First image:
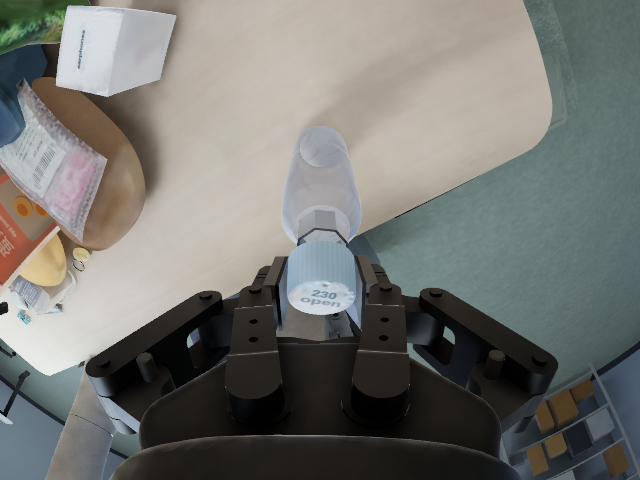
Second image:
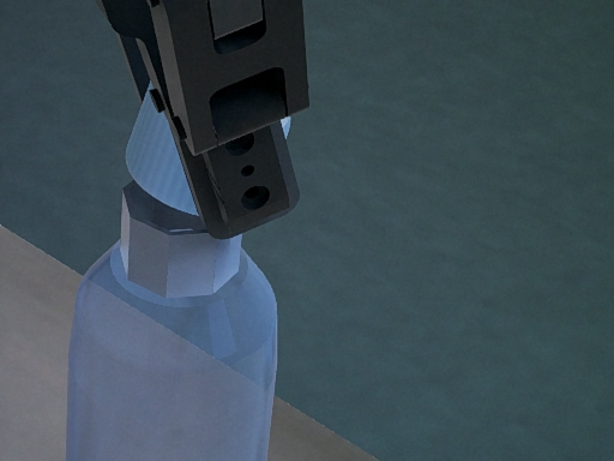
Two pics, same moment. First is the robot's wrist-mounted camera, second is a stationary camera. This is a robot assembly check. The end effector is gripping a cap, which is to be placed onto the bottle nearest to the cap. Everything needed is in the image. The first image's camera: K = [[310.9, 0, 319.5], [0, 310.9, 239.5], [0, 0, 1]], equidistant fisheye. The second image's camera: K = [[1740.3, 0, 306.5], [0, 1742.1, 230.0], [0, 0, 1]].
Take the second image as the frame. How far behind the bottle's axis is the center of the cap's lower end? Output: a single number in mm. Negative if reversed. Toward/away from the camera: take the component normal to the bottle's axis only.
0.4
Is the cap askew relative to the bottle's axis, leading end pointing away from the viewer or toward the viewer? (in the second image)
Toward
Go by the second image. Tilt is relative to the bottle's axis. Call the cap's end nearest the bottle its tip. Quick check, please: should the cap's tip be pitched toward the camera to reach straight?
No
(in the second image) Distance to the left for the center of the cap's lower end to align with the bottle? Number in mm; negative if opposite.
2.5
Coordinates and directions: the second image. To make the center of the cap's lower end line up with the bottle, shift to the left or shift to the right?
Left
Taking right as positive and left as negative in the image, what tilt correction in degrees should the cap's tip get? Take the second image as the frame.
13°
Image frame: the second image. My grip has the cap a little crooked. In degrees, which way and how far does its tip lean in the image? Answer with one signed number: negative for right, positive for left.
13°
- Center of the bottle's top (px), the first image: (322, 250)
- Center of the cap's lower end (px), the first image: (321, 261)
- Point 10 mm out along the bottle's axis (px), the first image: (322, 262)
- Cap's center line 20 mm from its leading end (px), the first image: (321, 295)
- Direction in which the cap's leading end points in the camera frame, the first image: [0.00, -0.75, 0.67]
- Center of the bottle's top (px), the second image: (183, 198)
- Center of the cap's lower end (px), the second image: (195, 175)
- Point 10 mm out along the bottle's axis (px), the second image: (185, 163)
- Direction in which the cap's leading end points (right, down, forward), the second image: [-0.31, 0.80, 0.52]
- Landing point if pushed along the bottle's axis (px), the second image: (194, 198)
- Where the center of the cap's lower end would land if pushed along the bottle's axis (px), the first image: (321, 253)
